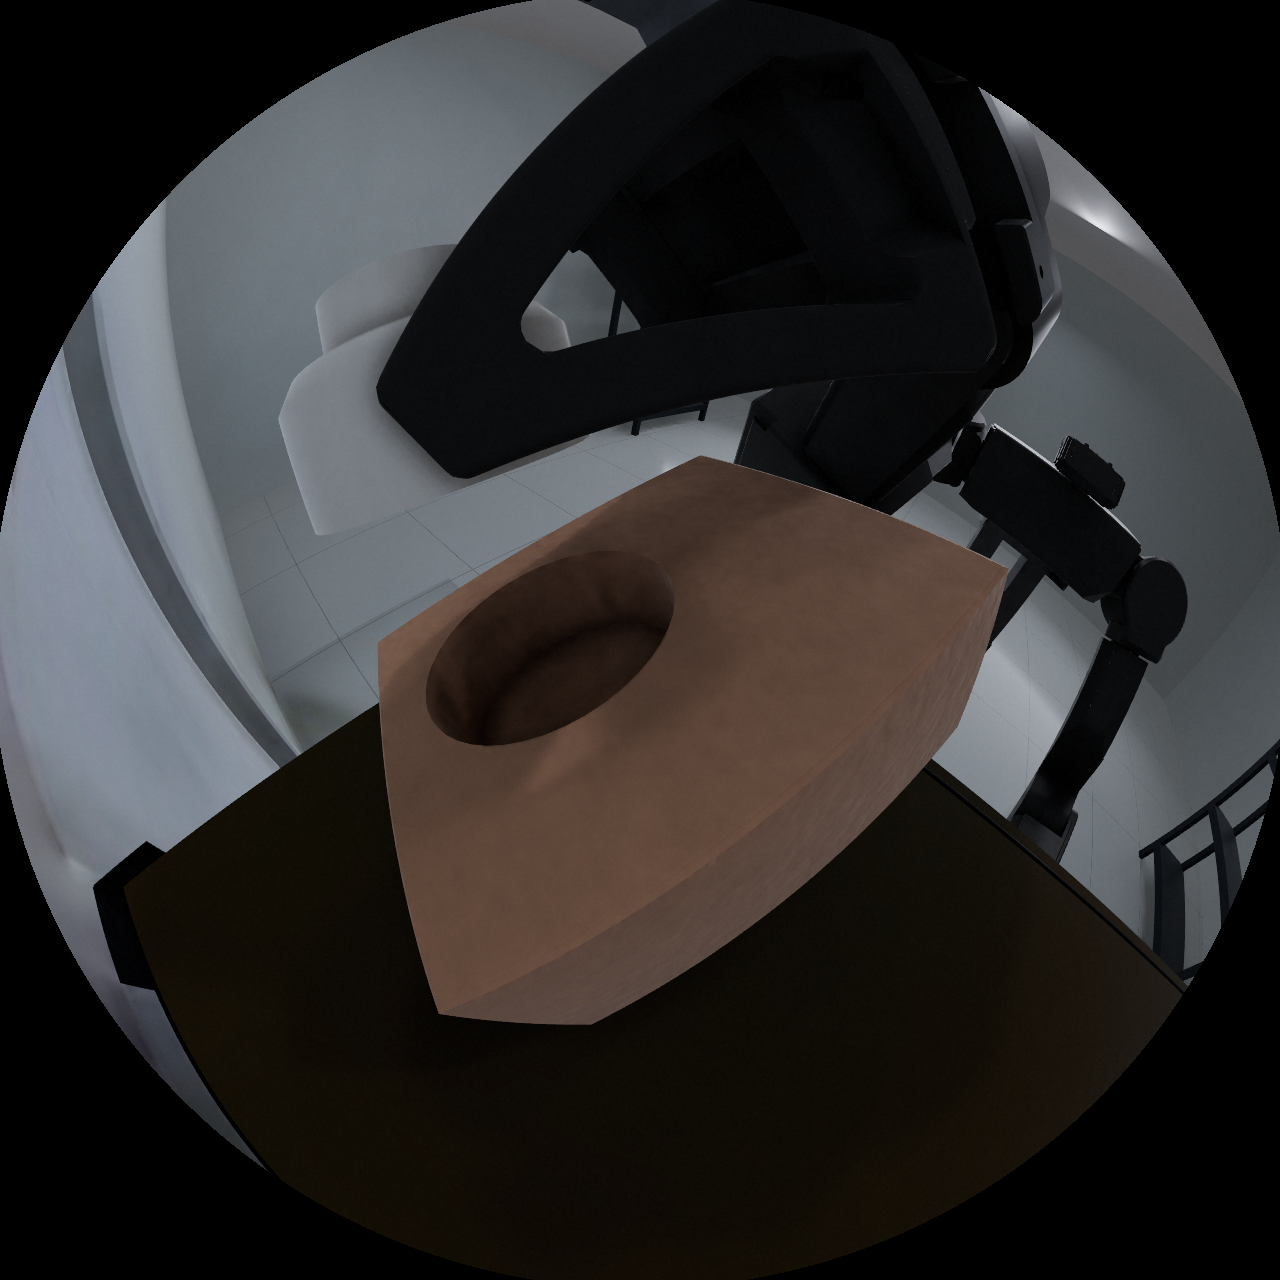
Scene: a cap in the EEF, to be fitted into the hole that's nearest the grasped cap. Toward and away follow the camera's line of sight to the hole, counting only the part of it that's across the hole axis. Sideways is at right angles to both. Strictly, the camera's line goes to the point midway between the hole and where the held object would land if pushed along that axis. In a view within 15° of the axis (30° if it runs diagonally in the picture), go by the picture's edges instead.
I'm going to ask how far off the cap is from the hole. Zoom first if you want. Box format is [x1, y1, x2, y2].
[170, 230, 940, 1000]
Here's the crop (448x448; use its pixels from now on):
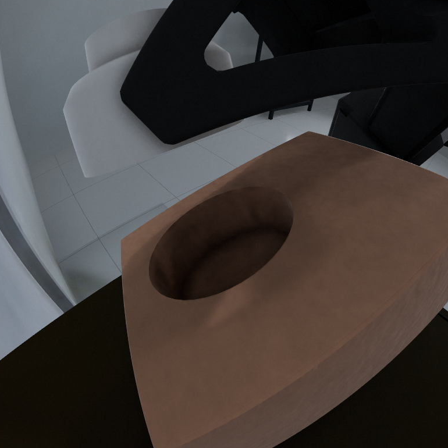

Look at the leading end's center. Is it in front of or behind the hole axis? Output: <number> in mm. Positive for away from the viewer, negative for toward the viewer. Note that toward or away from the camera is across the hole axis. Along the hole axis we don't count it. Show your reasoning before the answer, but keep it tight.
Leading end at (163, 140), hole at (215, 233)
Gap along the axis ≈ 30.4 mm
Pushed straight in, it lands at (208, 222)
Its miss has a component of 13.6 px away from the viewer
Scale that way ≈ 1.68 px/mm
Offset = 13.6 / 1.68 = 8.1 mm
Answer: 8.1

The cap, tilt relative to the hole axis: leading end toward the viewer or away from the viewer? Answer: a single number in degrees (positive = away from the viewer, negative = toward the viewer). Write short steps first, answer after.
If it were straight, the cap would be seen about 80° from end-on
It's seen about 83° from end-on
Its back end leans 83 - 80 = 3° away from the viewer, so its leading end points toward the viewer
Answer: -3
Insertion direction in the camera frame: [0.29, 0.71, 0.65]
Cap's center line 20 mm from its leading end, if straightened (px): (132, 77)
